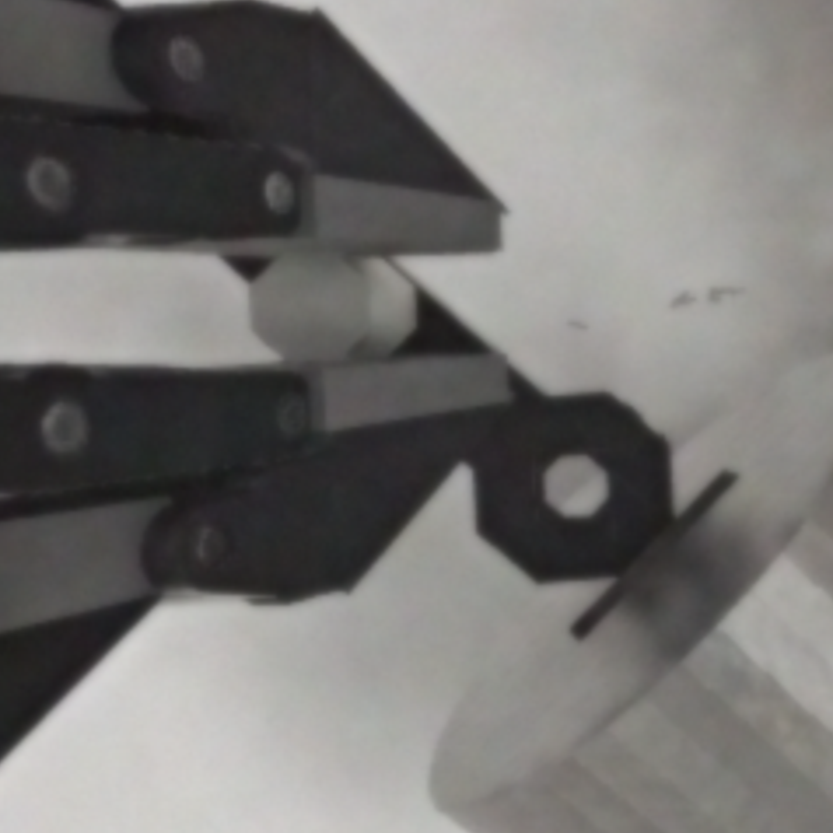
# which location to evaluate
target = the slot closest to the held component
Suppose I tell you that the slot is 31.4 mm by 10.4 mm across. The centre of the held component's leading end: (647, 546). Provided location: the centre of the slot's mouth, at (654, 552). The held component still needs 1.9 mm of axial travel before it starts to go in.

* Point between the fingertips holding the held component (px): (397, 305)
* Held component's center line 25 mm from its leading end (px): (508, 428)
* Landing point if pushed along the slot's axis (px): (656, 555)
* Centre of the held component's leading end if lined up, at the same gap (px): (645, 543)
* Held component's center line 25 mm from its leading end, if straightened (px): (514, 423)

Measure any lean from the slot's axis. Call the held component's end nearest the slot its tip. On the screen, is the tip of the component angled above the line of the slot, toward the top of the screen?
Yes

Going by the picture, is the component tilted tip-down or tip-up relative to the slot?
tip-up

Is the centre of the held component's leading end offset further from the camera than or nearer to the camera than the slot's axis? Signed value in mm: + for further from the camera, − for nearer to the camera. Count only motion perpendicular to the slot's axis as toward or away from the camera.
-2.2

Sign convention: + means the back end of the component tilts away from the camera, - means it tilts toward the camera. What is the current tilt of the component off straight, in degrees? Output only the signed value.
+9.5

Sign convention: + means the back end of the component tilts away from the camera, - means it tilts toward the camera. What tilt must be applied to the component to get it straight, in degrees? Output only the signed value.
-9.5

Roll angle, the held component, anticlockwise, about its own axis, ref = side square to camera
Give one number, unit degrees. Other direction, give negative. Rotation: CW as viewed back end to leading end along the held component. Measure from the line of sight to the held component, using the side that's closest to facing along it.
-9.7

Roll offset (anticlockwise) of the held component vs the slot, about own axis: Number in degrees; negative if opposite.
-11.3
